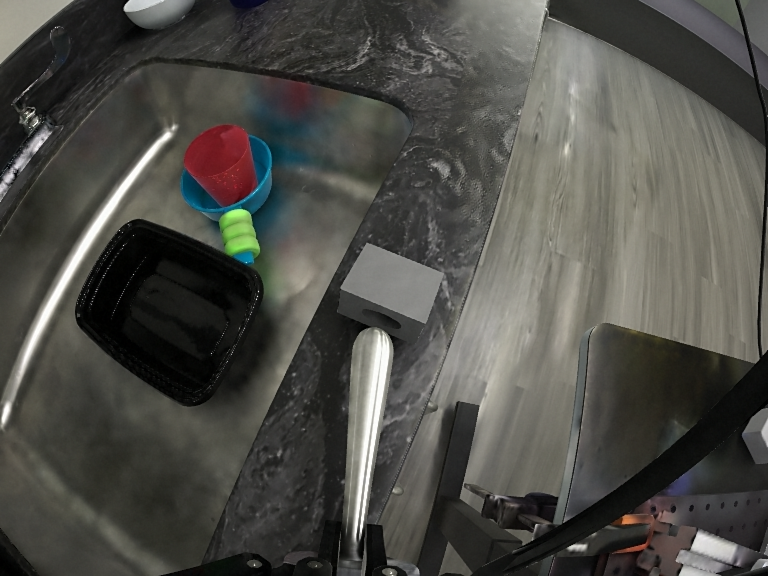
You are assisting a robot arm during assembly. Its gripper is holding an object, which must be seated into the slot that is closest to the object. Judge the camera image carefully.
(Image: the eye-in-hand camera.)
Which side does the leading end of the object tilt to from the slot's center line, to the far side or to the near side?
near side
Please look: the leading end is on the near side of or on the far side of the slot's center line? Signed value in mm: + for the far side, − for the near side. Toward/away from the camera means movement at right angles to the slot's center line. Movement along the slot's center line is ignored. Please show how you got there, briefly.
Leading end at (375, 327), slot at (381, 319)
Gap along the axis ≈ 7.5 mm
Pushed straight in, it lands at (380, 316)
Its miss has a component of 2.2 px to the near side
Scale that way ≈ 1.05 px/mm
Offset = 2.2 / 1.05 = 2.1 mm
So: -2.1
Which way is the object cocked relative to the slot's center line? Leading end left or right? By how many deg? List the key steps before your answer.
Leading end at (375, 327)
50 mm back along its center line: (365, 424)
If it were straight, that would be at (335, 413)
The difference has a component of 32.1 px right
At about 2.22 px/mm, that's 32.1 / 2.22 = 14.5 mm
Its tail end leans asin(14.5 / 50) = 17° that way, so its leading end points left
So: left, 17°
